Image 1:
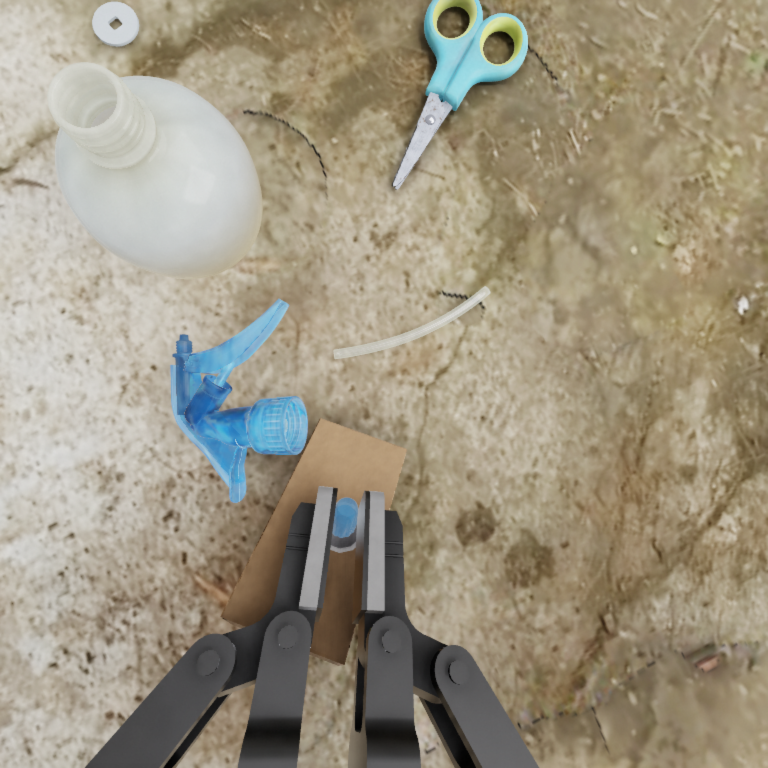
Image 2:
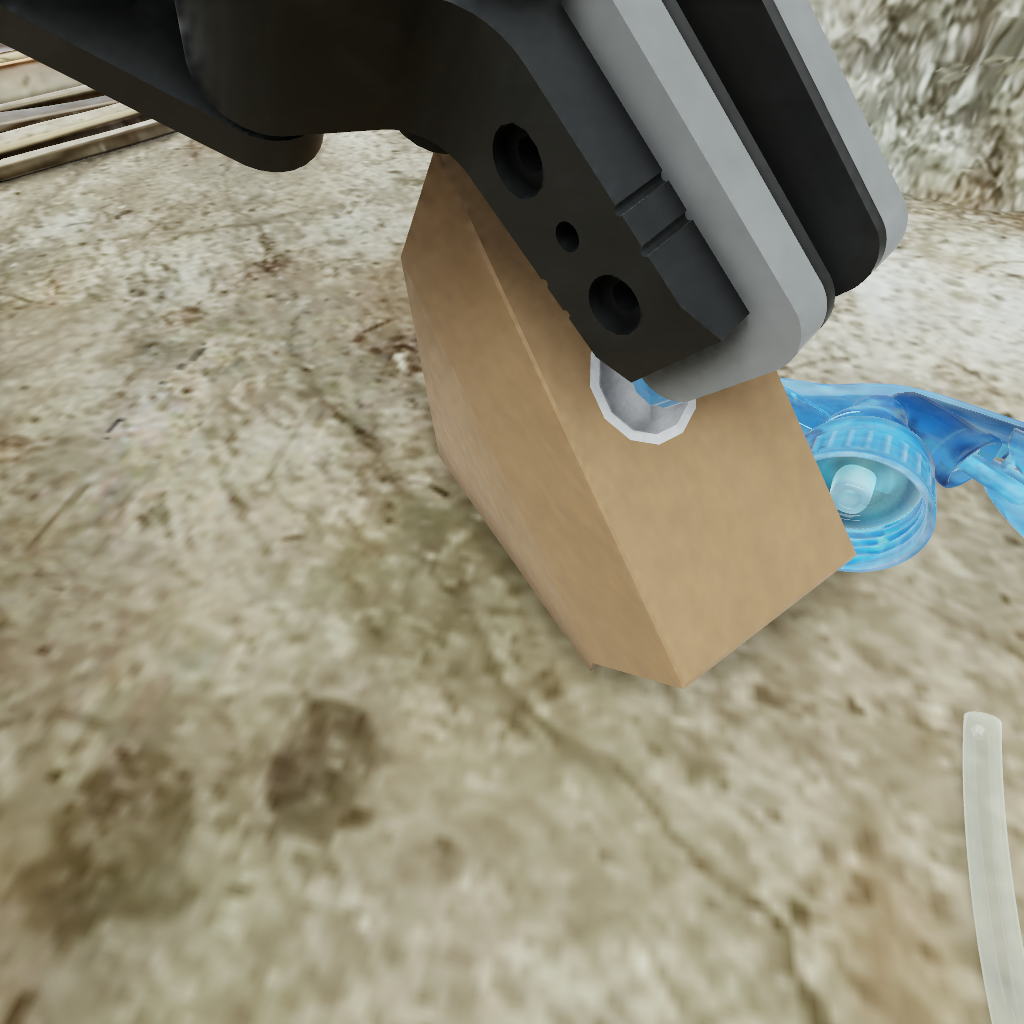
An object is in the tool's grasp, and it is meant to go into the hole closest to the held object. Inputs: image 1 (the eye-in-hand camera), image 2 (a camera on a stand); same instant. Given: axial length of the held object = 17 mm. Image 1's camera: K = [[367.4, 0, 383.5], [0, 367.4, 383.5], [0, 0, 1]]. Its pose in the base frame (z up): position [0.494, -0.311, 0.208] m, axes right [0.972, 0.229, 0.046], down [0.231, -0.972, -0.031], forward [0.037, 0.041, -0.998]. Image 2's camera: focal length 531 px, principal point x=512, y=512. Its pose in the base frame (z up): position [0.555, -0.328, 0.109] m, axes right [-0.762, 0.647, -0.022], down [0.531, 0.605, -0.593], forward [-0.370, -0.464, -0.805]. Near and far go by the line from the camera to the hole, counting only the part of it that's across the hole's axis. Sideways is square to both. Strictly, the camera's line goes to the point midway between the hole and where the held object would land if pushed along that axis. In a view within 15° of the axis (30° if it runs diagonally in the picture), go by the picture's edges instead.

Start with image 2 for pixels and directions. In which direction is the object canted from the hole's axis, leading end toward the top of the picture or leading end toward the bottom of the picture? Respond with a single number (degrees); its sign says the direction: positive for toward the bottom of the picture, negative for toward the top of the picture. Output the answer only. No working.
-5
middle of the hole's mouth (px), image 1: x=341, y=526
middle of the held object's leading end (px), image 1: x=342, y=524
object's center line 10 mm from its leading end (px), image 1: x=345, y=514
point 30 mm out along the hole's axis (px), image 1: x=349, y=500
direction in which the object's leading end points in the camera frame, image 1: [-0.19, 0.66, 0.73]
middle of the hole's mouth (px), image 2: x=645, y=381
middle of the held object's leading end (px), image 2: x=657, y=372
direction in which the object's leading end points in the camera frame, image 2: [-0.40, 0.05, 0.91]
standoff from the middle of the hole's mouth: 3.3 mm
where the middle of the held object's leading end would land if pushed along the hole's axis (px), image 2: x=644, y=379
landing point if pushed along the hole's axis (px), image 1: x=341, y=526
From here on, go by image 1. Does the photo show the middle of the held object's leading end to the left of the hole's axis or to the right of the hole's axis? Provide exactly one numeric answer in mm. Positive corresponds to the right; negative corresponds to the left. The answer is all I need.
0.0
